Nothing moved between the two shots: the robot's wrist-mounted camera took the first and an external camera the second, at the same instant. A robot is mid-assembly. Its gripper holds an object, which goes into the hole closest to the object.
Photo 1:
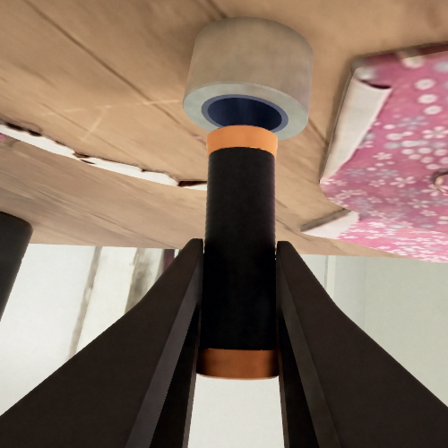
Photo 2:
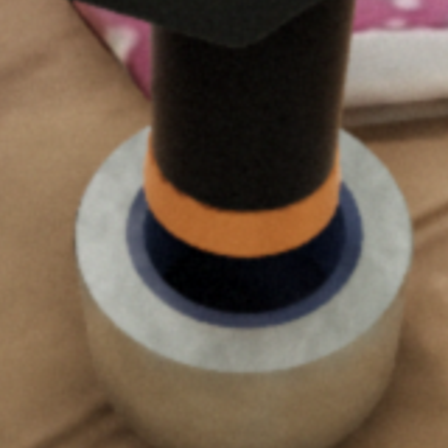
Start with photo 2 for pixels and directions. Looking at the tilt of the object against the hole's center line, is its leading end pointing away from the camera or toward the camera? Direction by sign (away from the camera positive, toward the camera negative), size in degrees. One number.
-7.0
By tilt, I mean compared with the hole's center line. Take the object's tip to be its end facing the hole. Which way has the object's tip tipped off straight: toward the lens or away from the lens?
Toward the lens, by 7.0°.
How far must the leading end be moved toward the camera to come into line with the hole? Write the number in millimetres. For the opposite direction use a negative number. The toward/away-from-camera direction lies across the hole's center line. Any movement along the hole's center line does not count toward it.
0.2
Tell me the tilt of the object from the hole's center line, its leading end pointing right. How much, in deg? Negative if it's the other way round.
-2.5
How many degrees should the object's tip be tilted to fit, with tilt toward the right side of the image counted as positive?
2.5°
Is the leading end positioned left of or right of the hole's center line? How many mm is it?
left, 0.3 mm
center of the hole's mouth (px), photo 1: [244, 116]
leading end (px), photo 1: [241, 137]
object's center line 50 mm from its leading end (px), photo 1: [238, 341]
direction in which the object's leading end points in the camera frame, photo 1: [0.02, -0.94, 0.35]
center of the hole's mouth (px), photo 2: [245, 229]
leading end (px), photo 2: [242, 188]
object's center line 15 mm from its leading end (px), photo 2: [249, 71]
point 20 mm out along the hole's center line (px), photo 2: [245, 98]
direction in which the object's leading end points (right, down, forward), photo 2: [-0.14, 0.64, 0.75]
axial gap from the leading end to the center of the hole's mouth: 6.6 mm
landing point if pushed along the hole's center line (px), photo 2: [242, 227]
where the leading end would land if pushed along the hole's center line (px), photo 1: [245, 115]
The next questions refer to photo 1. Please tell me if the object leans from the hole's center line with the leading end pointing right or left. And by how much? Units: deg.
left, 6.9°
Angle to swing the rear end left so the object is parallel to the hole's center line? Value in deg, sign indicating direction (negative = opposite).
6.9
